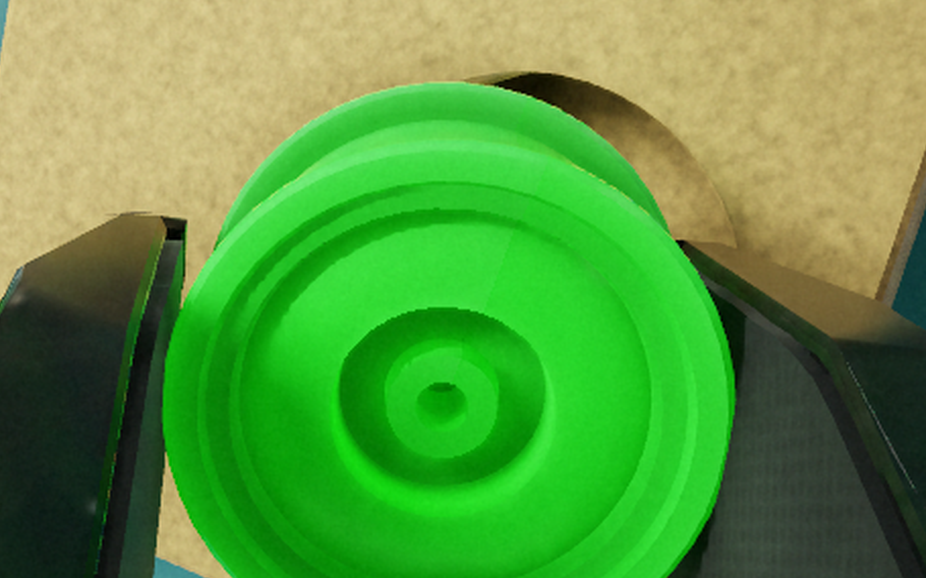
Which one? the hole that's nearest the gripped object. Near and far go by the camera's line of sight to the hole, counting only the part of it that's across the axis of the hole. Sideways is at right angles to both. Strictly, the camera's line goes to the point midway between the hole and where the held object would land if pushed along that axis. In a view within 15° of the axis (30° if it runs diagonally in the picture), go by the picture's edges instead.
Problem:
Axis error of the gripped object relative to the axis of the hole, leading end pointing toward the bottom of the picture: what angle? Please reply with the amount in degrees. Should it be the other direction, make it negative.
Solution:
-17
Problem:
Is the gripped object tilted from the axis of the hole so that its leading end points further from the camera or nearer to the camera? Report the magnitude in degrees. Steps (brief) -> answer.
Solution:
Leading end at (439, 316)
20 mm back along its center line: (442, 420)
If it were straight, that would be at (325, 365)
The difference has a component of 74.1 px nearer to the camera
At about 15.11 px/mm, that's 74.1 / 15.11 = 4.9 mm
Its tail end leans asin(4.9 / 20) = 14° that way, so its leading end points further from the camera
Final answer: 14° further
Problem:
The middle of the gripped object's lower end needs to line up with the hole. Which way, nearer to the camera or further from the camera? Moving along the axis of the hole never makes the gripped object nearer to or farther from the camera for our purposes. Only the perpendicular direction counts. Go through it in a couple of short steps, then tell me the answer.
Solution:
Leading end at (439, 316), hole at (514, 294)
Gap along the axis ≈ 12.8 mm
Pushed straight in, it lands at (495, 292)
Its miss has a component of 16.9 px further from the camera
Scale that way ≈ 12.12 px/mm
Offset = 16.9 / 12.12 = 1.4 mm
Final answer: nearer
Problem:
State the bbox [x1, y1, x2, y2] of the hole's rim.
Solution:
[315, 72, 743, 508]
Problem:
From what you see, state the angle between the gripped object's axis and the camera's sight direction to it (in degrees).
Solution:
18
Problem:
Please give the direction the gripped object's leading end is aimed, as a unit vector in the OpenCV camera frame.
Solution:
[0.12, -0.33, 0.94]
